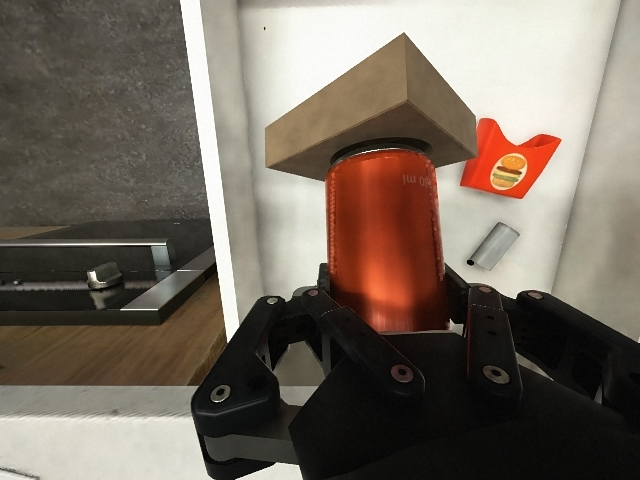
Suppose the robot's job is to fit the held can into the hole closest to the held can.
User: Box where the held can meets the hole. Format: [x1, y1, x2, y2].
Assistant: [180, 120, 540, 480]
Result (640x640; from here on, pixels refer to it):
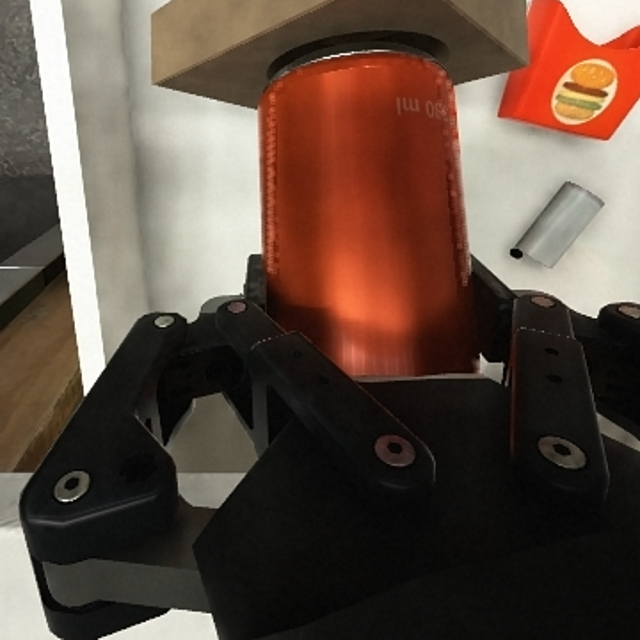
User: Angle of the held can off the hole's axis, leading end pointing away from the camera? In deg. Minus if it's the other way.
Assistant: +5
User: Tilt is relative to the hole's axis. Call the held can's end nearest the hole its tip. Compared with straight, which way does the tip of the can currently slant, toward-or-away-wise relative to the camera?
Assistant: Away from the camera
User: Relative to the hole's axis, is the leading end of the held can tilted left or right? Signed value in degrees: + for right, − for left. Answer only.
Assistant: -1
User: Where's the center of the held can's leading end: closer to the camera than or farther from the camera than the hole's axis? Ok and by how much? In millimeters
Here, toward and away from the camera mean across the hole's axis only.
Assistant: closer, 12.1 mm
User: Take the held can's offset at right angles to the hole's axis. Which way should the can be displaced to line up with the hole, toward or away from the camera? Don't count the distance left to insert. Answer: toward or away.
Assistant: away
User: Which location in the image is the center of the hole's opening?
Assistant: (354, 69)
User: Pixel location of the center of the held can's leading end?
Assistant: (349, 77)
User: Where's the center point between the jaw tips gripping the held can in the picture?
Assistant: (350, 268)
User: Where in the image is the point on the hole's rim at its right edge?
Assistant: (448, 59)
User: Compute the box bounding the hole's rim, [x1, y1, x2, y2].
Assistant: [266, 30, 449, 96]
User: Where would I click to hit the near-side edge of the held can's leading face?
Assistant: (347, 39)
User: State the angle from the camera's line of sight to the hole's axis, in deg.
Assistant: 71 degrees
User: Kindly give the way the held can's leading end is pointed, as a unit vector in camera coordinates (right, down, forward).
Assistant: [-0.03, -0.99, 0.14]
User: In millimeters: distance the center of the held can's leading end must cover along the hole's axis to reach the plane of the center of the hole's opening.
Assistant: 6.9 mm
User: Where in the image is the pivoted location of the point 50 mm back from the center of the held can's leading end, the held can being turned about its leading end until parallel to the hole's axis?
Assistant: (355, 219)
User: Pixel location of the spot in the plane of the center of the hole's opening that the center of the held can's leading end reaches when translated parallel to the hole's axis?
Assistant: (348, 58)
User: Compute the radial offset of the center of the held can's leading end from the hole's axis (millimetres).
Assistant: 12.2 mm
